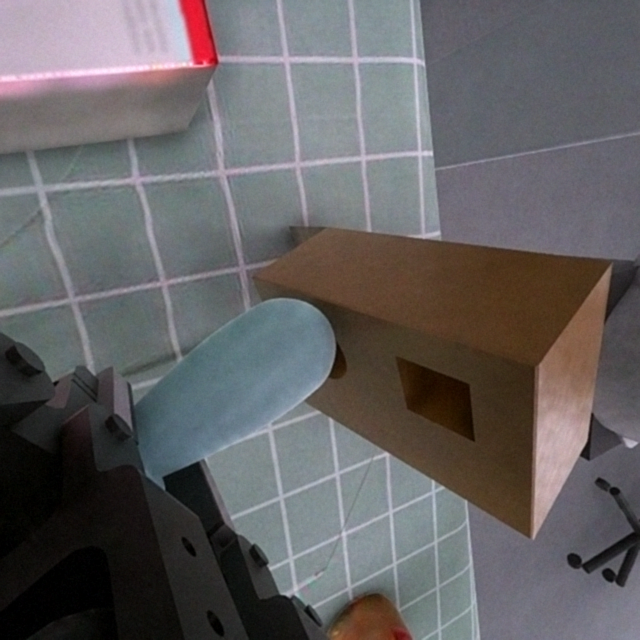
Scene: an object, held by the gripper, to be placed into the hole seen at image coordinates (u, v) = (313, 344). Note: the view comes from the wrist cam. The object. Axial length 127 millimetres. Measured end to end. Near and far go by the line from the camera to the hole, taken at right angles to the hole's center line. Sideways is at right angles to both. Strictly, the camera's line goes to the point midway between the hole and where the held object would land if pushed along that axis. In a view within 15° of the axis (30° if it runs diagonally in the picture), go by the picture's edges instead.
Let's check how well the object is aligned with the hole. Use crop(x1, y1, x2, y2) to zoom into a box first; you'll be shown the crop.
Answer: crop(170, 210, 540, 580)
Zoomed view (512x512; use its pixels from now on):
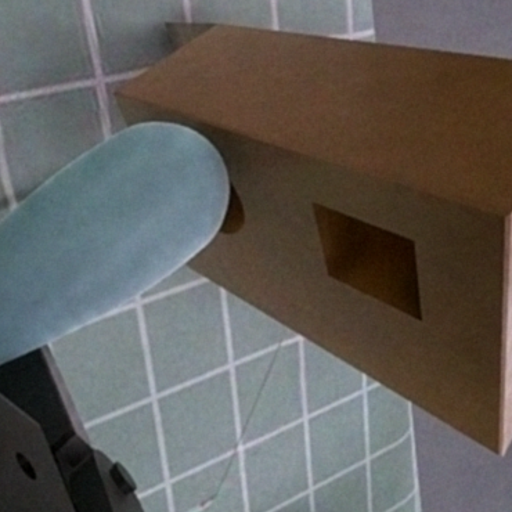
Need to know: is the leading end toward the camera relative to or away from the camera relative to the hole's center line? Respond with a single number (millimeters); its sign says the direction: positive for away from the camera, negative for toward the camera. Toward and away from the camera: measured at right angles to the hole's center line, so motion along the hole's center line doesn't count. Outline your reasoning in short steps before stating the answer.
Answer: Leading end at (212,153), hole at (198,186)
Gap along the axis ≈ 1.6 mm
Pushed straight in, it lands at (217,149)
Its miss has a component of 38.4 px toward the camera
Scale that way ≈ 1.83 px/mm
Offset = 38.4 / 1.83 = 21.0 mm
Final answer: -21.0
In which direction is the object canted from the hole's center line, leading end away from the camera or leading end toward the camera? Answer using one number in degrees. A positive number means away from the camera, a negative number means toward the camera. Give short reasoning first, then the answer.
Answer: If it were straight, the object would be seen about 62° from end-on
It's seen about 68° from end-on
Its tail end leans 68 - 62 = 6° away from the camera, so its leading end points toward the camera
Final answer: -6
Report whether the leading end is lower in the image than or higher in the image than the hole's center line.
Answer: Higher
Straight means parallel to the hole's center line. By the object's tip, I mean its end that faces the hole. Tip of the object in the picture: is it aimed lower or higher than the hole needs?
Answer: lower
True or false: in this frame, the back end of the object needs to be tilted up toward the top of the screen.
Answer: False
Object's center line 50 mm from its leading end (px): (16,290)
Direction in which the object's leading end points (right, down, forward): [0.76, -0.53, 0.37]
